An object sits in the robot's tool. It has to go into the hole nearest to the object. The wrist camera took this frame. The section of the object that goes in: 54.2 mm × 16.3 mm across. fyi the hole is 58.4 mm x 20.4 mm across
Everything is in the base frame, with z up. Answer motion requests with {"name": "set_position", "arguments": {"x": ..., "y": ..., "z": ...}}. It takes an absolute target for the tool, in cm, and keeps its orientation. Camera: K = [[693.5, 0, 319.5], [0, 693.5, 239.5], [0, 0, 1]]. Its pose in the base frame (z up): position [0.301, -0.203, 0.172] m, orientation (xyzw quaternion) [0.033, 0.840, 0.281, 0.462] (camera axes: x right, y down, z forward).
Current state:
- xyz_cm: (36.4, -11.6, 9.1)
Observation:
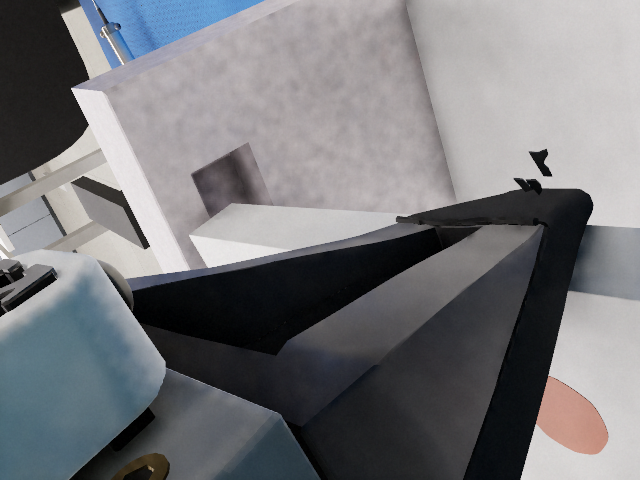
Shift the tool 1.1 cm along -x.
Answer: {"name": "set_position", "arguments": {"x": 35.3, "y": -11.6, "z": 9.1}}
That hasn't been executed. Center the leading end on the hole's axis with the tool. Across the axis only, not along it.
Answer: {"name": "set_position", "arguments": {"x": 36.4, "y": -12.6, "z": 8.1}}
